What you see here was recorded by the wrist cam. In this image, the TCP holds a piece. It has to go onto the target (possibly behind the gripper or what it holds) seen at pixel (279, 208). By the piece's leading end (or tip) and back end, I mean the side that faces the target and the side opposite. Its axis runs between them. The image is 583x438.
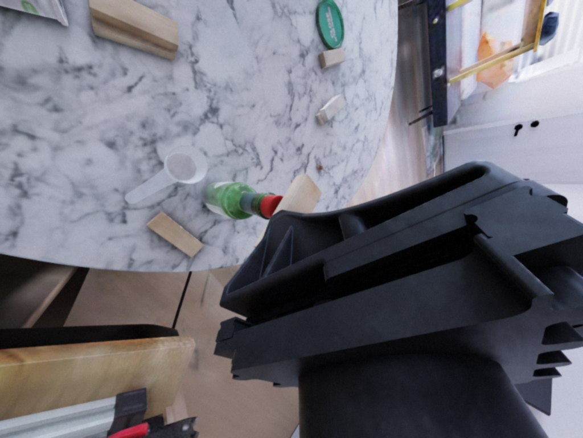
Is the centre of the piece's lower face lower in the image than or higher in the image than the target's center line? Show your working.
Leading end at (285, 216), target at (279, 208)
Gap along the axis ≈ 11.9 mm
Pushed straight on, it lands at (277, 215)
Its miss has a component of 7.4 px down in the image
Scale that way ≈ 1.09 px/mm
Offset = 7.4 / 1.09 = 6.8 mm
Answer: lower
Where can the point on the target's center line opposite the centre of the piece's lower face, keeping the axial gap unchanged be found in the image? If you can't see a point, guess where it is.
(287, 209)
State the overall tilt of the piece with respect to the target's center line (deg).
9 degrees
